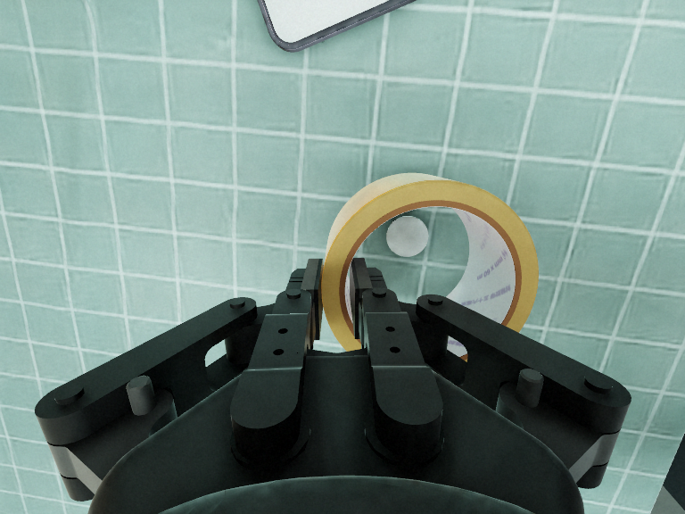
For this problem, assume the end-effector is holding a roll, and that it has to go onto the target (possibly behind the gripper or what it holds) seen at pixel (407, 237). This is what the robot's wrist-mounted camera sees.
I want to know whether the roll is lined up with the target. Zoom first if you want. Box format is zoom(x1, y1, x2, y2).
zoom(230, 150, 460, 380)
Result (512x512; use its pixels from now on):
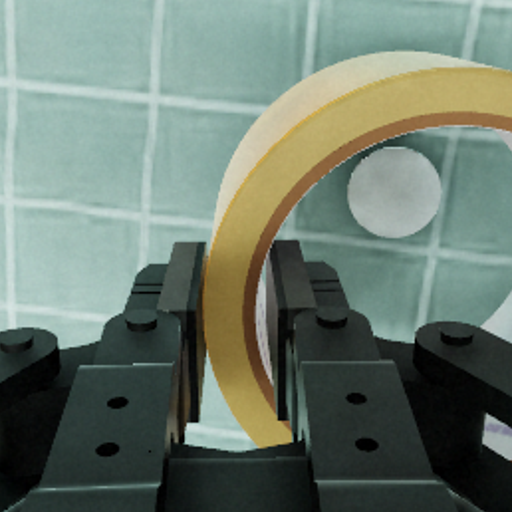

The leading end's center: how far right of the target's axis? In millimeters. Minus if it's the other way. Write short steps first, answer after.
Leading end at (392, 234), target at (395, 194)
Gap along the axis ≈ 34.2 mm
Pushed straight on, it lands at (382, 203)
Its miss has a component of 11.8 px left
Scale that way ≈ 3.29 px/mm
Offset = 11.8 / 3.29 = 3.6 mm
So: -3.6

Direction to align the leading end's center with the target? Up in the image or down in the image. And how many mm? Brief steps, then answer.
Leading end at (392, 234), target at (395, 194)
Gap along the axis ≈ 34.2 mm
Pushed straight on, it lands at (382, 203)
Its miss has a component of 8.3 px down in the image
Scale that way ≈ 3.16 px/mm
Offset = 8.3 / 3.16 = 2.6 mm
So: 2.6 mm up

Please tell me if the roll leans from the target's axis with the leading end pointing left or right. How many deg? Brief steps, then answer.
Leading end at (392, 234)
50 mm back along its center line: (439, 306)
If it were straight, that would be at (414, 304)
The difference has a component of 24.8 px right
At about 5.07 px/mm, that's 24.8 / 5.07 = 4.9 mm
Its rear end leans asin(4.9 / 50) = 6° that way, so its leading end points left
So: 6° left

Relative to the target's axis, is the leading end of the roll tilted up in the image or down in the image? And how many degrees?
0°

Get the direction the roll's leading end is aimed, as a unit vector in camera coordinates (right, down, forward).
[0.00, -0.29, 0.96]
